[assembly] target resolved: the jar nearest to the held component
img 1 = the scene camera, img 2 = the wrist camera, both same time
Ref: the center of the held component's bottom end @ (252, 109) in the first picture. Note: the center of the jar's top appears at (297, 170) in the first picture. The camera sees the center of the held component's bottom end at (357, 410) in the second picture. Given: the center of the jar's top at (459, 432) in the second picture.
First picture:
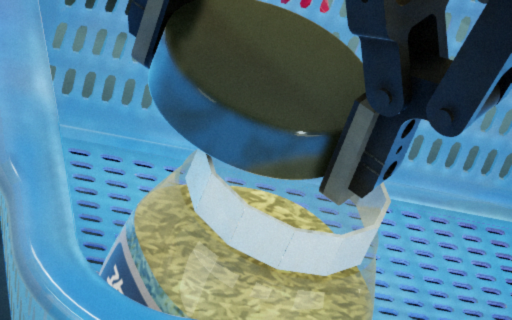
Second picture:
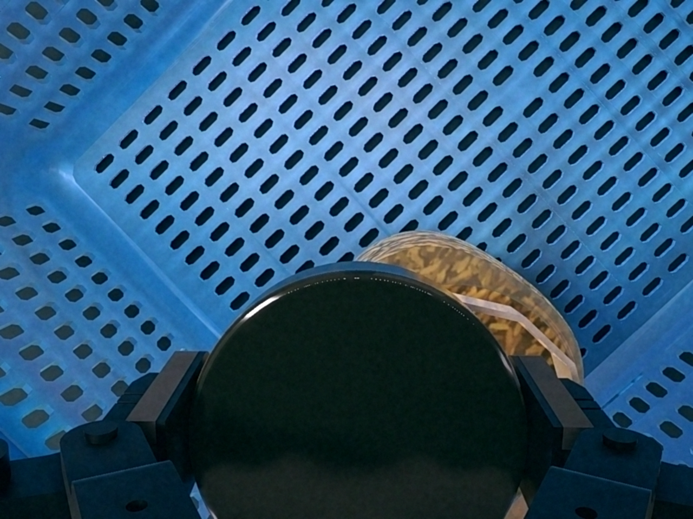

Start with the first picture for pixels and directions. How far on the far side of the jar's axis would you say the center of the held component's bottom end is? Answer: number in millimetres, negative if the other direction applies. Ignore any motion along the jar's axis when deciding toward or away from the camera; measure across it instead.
13.5

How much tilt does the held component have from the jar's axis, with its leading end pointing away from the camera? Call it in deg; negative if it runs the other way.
1

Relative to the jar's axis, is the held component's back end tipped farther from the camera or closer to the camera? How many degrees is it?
closer, 1 deg
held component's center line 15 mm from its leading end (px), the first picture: (269, 68)
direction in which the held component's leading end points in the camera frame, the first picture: [-0.34, 0.76, 0.55]
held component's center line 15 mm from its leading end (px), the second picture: (357, 435)
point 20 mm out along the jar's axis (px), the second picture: (475, 467)
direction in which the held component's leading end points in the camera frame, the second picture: [0.01, -0.11, 0.99]
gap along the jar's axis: 4.3 mm
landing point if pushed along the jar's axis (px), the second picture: (357, 404)
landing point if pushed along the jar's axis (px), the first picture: (247, 121)
